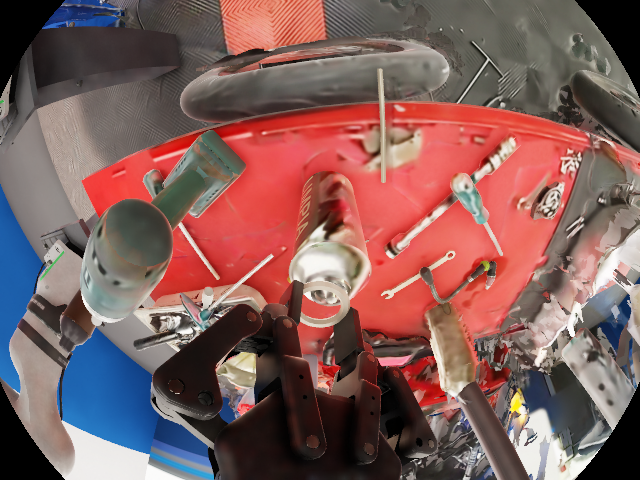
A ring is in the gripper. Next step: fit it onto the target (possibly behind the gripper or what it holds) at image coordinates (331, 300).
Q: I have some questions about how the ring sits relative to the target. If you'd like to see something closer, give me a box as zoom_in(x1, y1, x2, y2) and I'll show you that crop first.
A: zoom_in(260, 250, 360, 350)
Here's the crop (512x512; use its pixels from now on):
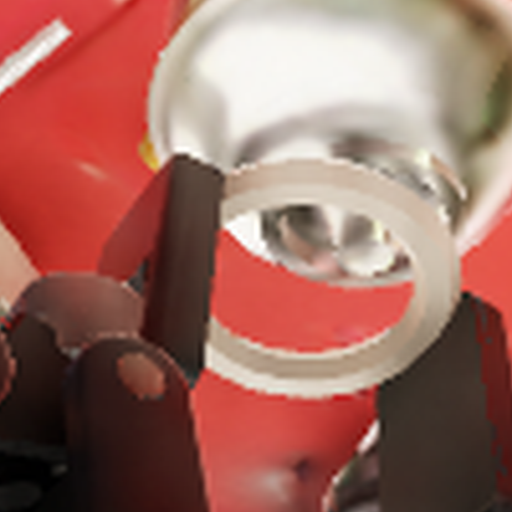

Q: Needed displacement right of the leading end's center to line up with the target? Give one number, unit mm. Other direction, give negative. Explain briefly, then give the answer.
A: Leading end at [306, 270], target at [364, 256]
Gap along the axis ≈ 5.8 mm
Pushed straight on, it lands at [306, 237]
Its miss has a component of 57.5 px left
Scale that way ≈ 7.24 px/mm
Offset = 57.5 / 7.24 = 7.9 mm
Answer: 7.9

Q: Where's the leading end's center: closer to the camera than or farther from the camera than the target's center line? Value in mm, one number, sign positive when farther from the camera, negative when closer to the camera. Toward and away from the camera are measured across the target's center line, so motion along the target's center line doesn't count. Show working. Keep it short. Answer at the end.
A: Leading end at [306, 270], target at [364, 256]
Gap along the axis ≈ 5.8 mm
Pushed straight on, it lands at [306, 237]
Its miss has a component of 19.8 px closer to the camera
Scale that way ≈ 4.48 px/mm
Offset = 19.8 / 4.48 = 4.4 mm
Answer: -4.4

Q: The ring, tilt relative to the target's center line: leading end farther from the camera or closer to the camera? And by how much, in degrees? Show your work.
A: If it were straight, the ring would be seen about 52° from end-on
It's seen about 42° from end-on
Its tail end leans 52 - 42 = 10° closer to the camera, so its leading end points farther from the camera
Answer: farther, 10°
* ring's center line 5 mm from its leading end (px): [305, 295]
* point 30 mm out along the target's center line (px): [368, 442]
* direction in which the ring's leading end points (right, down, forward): [0.02, -0.45, 0.89]
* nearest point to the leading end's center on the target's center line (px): [365, 289]
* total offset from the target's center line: 9.1 mm
